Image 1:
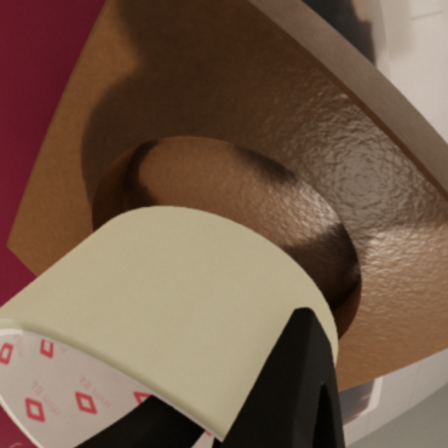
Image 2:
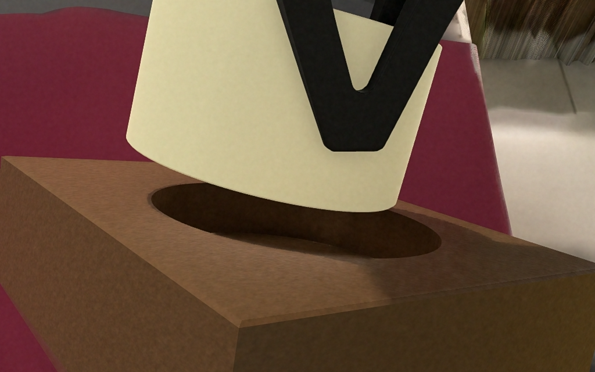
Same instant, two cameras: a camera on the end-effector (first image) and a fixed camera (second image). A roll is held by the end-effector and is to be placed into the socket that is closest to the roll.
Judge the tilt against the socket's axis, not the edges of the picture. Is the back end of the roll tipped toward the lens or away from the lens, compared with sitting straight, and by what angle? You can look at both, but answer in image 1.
Toward the lens, 6°
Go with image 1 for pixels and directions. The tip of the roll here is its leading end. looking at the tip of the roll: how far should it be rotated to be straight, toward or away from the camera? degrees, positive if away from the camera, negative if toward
-6°
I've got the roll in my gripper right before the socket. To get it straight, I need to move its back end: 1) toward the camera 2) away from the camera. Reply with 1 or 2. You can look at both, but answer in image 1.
2
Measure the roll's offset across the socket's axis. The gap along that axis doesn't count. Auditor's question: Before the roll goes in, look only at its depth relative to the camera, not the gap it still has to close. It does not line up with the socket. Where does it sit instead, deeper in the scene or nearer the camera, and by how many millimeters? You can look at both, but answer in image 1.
Deeper in the scene, 11.7 mm
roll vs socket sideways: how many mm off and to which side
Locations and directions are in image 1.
5.1 mm, right
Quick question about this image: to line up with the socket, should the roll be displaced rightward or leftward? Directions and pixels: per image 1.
It should be displaced leftward.
